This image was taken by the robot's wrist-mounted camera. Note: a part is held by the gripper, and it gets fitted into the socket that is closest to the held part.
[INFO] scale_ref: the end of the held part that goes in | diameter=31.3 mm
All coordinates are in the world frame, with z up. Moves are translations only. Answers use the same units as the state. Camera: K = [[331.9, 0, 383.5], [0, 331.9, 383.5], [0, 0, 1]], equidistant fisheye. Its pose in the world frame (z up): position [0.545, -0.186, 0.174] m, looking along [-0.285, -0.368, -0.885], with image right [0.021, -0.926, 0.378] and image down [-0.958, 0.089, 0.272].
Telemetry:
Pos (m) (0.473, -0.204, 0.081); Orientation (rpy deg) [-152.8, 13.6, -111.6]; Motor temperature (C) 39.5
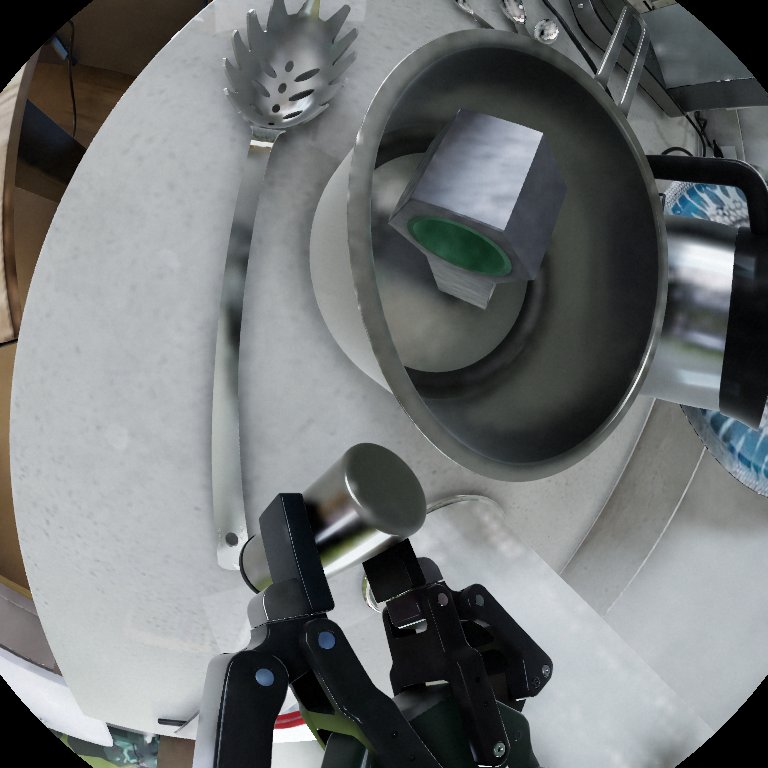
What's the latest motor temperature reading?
39.5 C

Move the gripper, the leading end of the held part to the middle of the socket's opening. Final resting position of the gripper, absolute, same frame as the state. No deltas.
(0.542, -0.241, 0.053)
